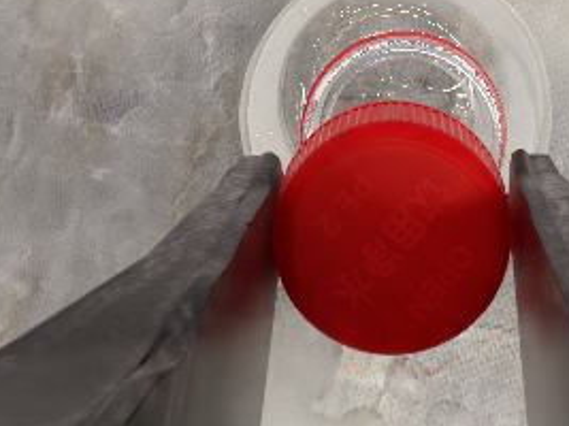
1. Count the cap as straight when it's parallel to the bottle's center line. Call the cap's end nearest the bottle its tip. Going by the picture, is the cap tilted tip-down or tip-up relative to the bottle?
tip-up

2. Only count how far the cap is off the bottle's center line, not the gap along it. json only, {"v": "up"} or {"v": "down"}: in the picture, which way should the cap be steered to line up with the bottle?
{"v": "up"}

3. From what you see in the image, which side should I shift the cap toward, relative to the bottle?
The right
